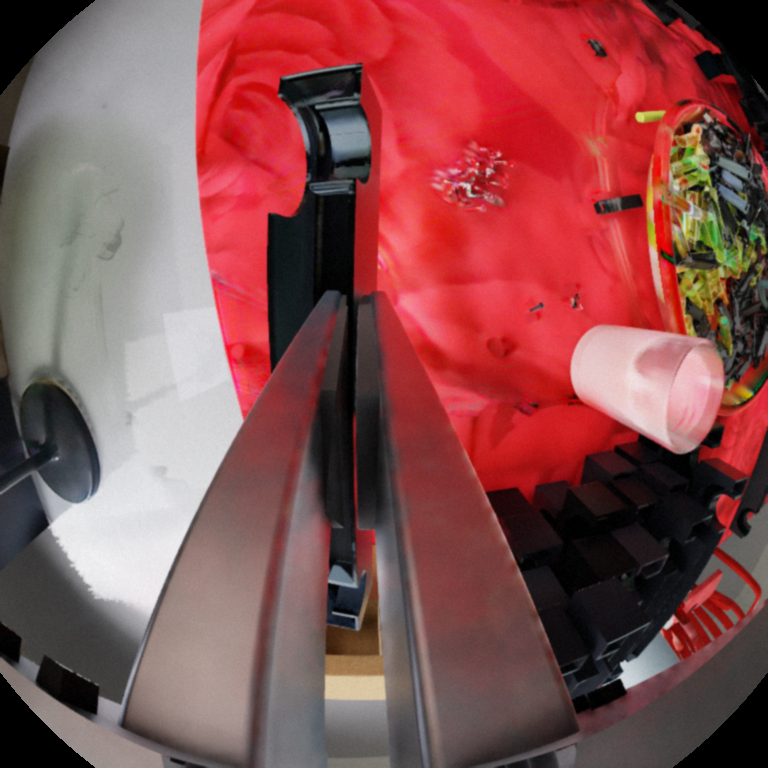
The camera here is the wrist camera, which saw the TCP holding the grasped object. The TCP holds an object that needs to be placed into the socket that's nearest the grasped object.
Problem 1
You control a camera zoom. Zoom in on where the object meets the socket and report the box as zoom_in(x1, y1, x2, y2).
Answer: zoom_in(240, 460, 480, 700)
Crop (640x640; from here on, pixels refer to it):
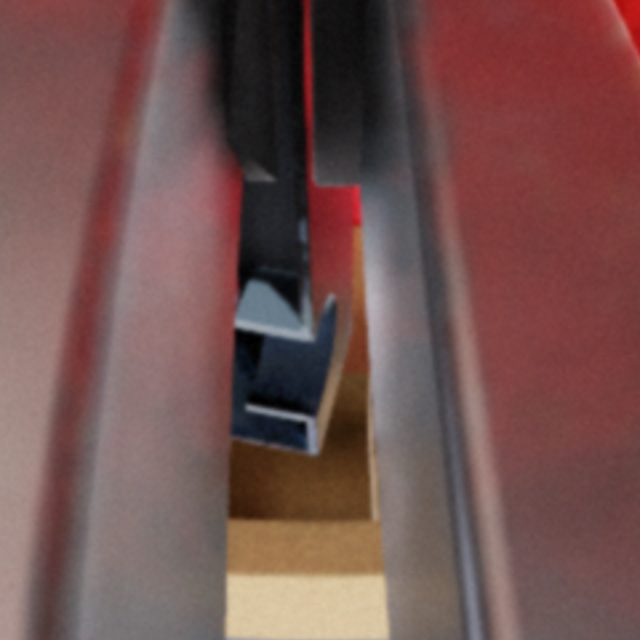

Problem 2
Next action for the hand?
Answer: Tilt the object's rear end 4° away from the viewer, pivoting on its leading end. Twist it 12° anticlockwise, as seen from its rear end. Move the object 2 mm to the right and 7 mm toward the viewer. Then guide it straight in.

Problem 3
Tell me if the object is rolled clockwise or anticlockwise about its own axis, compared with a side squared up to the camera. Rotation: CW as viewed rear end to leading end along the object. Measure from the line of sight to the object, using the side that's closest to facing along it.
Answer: Clockwise
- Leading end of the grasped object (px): (274, 378)
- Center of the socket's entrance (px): (293, 442)
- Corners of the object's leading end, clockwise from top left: (236, 307), (352, 328), (319, 456), (188, 428)
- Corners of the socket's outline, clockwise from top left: (223, 370), (368, 372), (377, 520), (207, 517)
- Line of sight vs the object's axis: 34°
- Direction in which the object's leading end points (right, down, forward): [-0.03, 0.95, 0.31]
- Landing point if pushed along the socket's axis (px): (278, 415)
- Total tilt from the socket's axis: 4°
